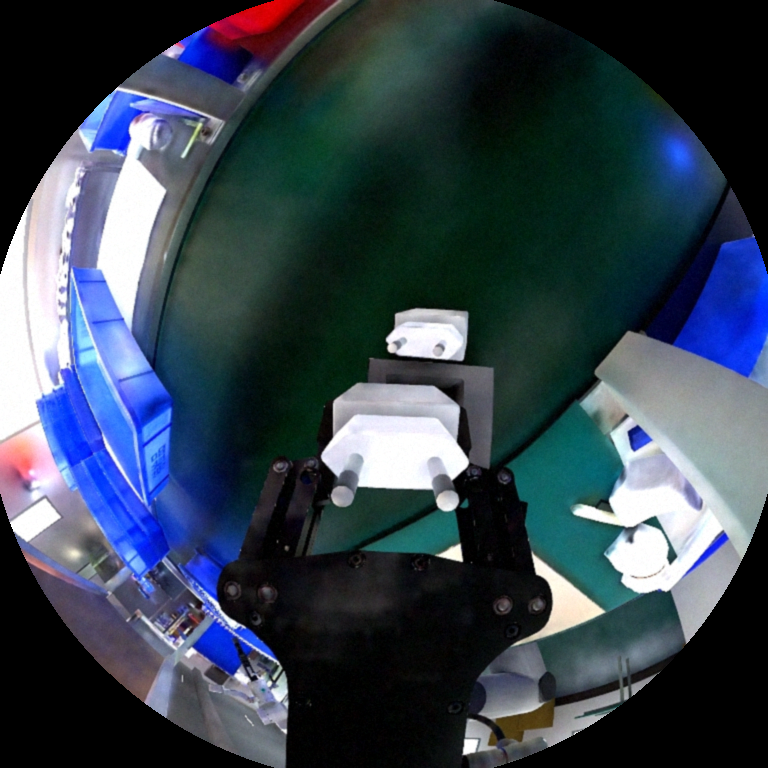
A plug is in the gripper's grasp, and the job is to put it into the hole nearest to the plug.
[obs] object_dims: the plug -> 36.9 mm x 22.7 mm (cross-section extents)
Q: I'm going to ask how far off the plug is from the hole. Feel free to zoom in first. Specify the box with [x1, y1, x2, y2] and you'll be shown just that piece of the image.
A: [150, 170, 550, 570]
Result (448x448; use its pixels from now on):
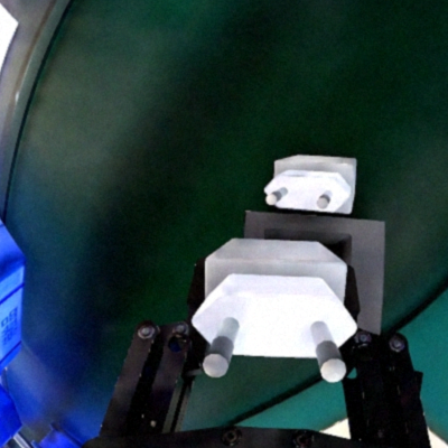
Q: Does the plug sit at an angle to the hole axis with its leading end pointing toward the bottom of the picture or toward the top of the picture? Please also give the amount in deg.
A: 14° up
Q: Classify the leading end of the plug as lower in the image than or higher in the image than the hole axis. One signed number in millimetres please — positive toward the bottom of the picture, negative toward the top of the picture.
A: 3.7
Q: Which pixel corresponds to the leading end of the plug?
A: [274, 267]
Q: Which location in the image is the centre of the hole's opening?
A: [307, 259]
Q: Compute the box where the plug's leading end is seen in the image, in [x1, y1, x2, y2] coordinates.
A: [229, 237, 320, 294]
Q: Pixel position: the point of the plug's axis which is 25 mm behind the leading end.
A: [274, 281]
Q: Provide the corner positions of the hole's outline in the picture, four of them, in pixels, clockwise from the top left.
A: [264, 227], [352, 234], [349, 290], [260, 285]
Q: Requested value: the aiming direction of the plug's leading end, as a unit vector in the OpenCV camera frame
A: [0.04, -0.10, 0.99]
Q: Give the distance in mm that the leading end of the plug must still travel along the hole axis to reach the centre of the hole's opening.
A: Hard to tell from nearly end-on: probably 5 to 19 mm. A look from the side would help.
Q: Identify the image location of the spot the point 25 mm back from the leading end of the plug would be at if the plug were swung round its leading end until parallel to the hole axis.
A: [274, 262]
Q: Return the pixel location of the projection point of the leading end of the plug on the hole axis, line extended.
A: [309, 258]
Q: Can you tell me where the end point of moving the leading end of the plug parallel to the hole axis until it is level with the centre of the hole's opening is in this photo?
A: [274, 268]
